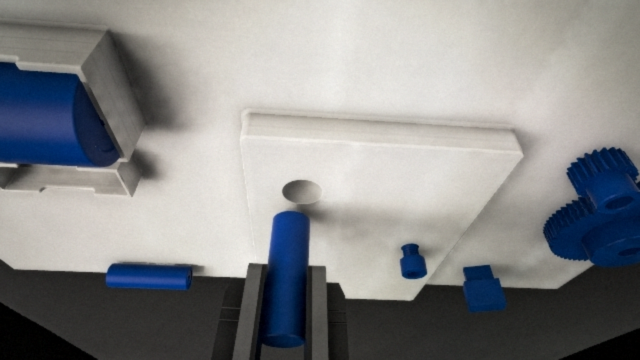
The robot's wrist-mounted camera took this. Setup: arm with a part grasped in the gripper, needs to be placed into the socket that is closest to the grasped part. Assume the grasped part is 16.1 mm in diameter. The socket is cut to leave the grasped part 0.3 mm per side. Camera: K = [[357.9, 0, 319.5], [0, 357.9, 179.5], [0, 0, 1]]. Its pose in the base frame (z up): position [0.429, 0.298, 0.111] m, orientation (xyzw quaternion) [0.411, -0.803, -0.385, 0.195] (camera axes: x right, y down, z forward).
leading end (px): (291, 220)
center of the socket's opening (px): (302, 192)
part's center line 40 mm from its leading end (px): (284, 314)
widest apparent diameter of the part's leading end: 37 px
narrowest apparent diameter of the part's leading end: 20 px
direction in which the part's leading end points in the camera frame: [0.02, -0.78, 0.63]
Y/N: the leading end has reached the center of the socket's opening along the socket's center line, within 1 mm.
no
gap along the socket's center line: 7.6 mm
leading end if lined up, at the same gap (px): (301, 207)
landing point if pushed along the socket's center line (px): (292, 206)
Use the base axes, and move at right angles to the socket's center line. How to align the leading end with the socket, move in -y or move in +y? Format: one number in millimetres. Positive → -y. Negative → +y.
9.7
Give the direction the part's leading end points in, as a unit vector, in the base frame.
[-0.01, -0.01, -1.00]
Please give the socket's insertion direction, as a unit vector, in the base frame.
[0.00, 0.00, -1.00]
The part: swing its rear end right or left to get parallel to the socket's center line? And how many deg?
right, 1 degree
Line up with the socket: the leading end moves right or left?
right
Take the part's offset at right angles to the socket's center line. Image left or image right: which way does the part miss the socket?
Image left
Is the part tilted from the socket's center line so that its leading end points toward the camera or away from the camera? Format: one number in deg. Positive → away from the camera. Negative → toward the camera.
0
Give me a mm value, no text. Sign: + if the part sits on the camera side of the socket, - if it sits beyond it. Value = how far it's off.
-10.3
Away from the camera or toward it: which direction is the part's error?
Away from the camera.
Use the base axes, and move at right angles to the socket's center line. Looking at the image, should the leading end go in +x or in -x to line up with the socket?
+x
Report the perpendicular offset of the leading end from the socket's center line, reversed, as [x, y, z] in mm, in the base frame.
[5.2, -9.7, 0.0]
